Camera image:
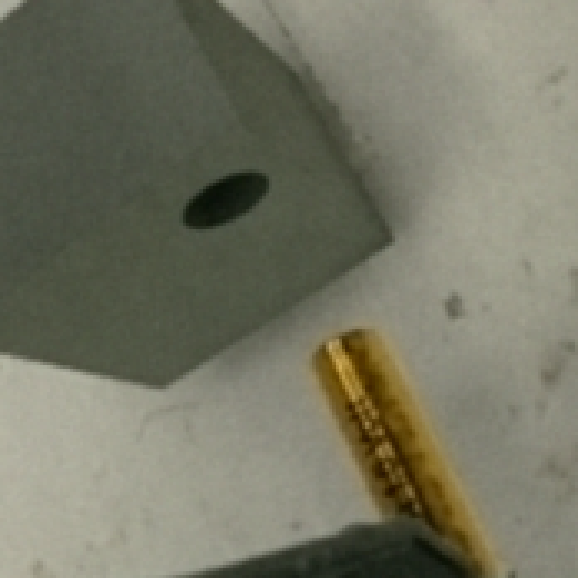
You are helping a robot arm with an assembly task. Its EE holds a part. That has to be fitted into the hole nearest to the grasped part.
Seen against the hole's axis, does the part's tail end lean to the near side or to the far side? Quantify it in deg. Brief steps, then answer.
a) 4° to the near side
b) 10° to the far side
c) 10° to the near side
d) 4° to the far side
If it were straight, the part would be seen about 73° from end-on
It's seen about 63° from end-on
Its tail end leans 73 - 63 = 10° to the near side, so its leading end points to the far side
=> c
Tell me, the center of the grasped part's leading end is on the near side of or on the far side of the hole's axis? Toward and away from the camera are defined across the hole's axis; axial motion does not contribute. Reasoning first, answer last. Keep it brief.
Leading end at x=345, y=350, hole at x=225, y=201
Gap along the axis ≈ 27.6 mm
Pushed straight in, it lands at x=251, y=174
Its miss has a component of 11.3 px to the near side
Scale that way ≈ 3.36 px/mm
Offset = 11.3 / 3.36 = 3.4 mm
=> Near side
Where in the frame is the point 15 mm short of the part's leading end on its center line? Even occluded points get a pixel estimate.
x=394, y=452
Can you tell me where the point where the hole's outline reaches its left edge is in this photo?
x=183, y=223
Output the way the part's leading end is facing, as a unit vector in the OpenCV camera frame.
[-0.37, -0.85, 0.38]
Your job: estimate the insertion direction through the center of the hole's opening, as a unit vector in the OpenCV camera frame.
[-0.43, -0.87, 0.22]
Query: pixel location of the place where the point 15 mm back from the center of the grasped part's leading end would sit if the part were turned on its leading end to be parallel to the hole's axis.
x=400, y=456
